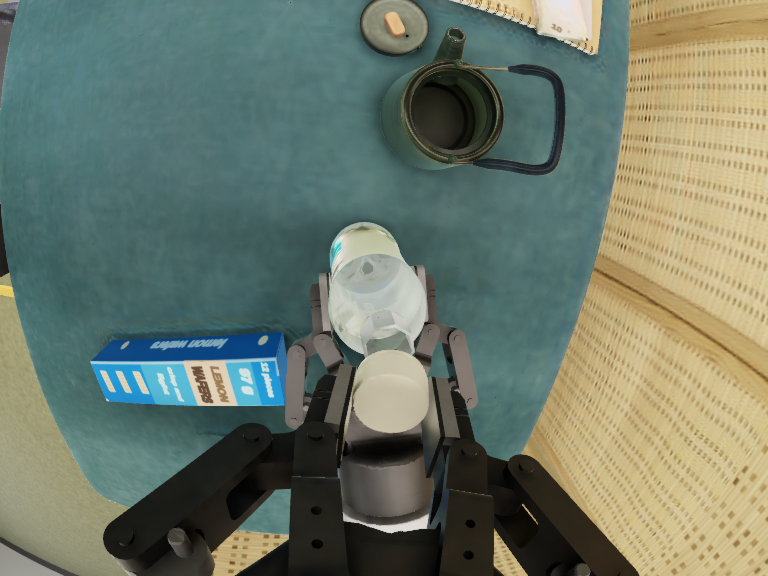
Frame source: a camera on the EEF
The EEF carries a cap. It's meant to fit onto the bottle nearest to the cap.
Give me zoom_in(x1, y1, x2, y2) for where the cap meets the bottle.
zoom_in(310, 300, 460, 450)
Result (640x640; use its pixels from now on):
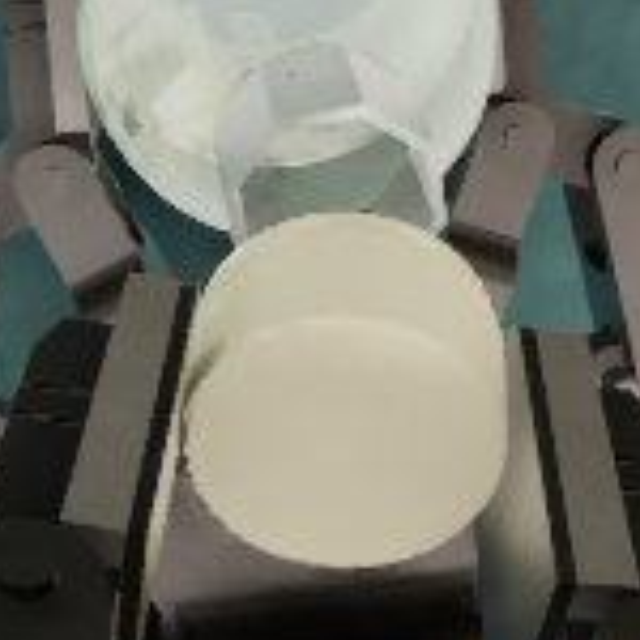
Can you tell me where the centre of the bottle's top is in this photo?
(336, 207)
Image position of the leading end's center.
(345, 337)
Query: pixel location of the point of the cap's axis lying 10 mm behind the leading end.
(343, 397)
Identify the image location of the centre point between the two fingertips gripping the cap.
(341, 420)
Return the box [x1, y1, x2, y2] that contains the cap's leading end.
[197, 209, 495, 451]
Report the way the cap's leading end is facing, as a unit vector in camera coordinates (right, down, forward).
[0.04, -0.35, 0.94]
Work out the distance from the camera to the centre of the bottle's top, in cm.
16.8 cm
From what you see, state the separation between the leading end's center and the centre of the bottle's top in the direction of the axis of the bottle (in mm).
18.9
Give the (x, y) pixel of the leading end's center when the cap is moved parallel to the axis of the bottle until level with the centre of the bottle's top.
(321, 238)
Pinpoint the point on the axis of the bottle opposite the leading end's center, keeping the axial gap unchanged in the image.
(363, 303)
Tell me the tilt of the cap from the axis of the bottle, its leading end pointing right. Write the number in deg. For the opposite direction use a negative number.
9
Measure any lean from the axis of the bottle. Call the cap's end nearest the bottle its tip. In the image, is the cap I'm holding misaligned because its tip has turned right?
Yes
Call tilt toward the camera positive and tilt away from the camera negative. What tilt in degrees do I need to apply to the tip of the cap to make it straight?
+3°
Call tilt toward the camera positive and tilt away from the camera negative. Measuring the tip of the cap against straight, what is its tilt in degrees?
-3°
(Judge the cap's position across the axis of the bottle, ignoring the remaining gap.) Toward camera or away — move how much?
3.5 mm toward the camera.
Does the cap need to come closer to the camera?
Yes.
